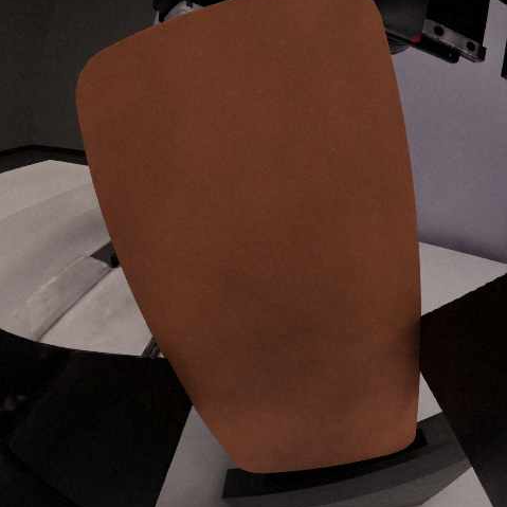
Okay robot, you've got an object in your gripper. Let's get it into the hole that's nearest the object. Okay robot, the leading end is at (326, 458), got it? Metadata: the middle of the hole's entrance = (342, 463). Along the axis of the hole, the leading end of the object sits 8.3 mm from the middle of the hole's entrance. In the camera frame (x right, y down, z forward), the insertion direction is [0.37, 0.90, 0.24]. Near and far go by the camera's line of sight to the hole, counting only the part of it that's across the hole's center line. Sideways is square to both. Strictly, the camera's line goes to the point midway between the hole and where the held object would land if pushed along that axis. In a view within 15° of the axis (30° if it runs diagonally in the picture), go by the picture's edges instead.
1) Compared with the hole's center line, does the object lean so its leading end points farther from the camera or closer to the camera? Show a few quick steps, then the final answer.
If it were straight, the object would be seen about 37° from end-on
It's seen about 29° from end-on
Its tail end leans 37 - 29 = 8° closer to the camera, so its leading end points farther from the camera
Answer: Farther
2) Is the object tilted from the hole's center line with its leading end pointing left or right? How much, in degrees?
8 degrees left
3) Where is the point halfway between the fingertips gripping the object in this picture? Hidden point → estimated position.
(291, 339)
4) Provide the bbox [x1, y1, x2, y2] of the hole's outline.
[264, 427, 428, 487]
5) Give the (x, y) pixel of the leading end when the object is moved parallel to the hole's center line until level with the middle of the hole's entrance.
(332, 467)
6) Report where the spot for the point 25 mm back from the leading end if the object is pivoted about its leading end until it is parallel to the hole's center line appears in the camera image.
(305, 428)
